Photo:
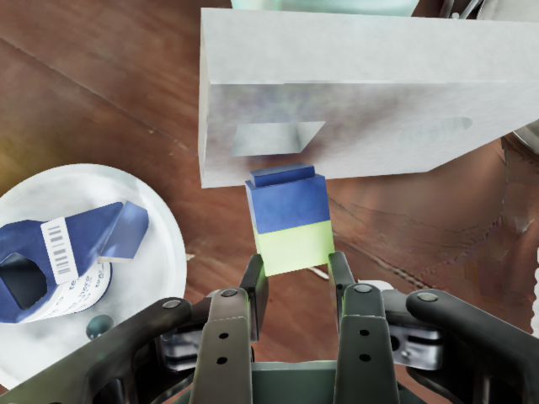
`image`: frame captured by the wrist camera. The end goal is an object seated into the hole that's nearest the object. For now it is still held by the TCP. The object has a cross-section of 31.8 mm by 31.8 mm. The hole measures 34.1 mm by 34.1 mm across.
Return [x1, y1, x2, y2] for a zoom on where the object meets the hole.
[180, 70, 410, 300]
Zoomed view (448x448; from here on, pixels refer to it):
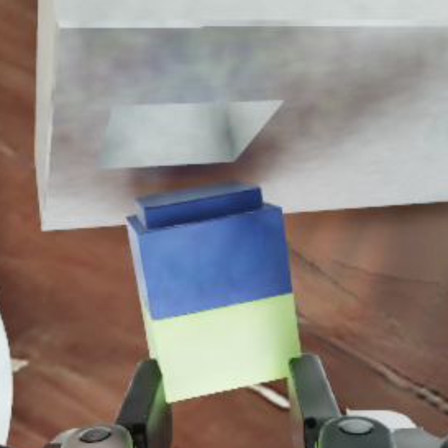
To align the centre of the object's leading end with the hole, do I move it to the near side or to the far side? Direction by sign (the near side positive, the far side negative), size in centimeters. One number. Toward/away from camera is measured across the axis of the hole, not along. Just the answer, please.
1.42
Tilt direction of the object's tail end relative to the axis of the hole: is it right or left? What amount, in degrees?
1 degree right
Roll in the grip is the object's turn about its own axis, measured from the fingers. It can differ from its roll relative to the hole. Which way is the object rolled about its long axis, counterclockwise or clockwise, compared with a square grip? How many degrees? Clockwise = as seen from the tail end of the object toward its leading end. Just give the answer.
14 degrees clockwise
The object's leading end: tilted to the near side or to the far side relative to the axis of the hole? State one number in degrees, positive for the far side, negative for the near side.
-23
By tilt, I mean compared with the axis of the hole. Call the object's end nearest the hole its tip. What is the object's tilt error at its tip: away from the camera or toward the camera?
The tip is off by 23° toward the camera.
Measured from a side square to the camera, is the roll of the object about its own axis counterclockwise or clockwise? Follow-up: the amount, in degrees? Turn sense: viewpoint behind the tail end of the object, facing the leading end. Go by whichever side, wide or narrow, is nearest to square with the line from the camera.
9 degrees clockwise
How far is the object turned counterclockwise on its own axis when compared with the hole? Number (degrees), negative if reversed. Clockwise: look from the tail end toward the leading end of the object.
7
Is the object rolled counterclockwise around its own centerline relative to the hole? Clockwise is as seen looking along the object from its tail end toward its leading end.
yes
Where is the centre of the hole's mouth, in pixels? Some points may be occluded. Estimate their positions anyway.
(182, 137)
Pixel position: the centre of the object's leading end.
(194, 193)
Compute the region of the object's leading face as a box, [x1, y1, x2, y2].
[133, 179, 264, 208]
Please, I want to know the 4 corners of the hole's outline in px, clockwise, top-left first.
(113, 105), (284, 100), (234, 161), (95, 169)
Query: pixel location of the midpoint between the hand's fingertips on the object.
(231, 396)
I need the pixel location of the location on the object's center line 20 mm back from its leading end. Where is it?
(207, 275)
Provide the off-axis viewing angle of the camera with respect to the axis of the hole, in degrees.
69
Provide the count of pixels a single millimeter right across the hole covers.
4.6
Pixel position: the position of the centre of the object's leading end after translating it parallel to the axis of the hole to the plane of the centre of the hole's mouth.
(189, 158)
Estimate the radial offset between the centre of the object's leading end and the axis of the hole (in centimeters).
1.42
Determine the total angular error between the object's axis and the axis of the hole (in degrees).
23
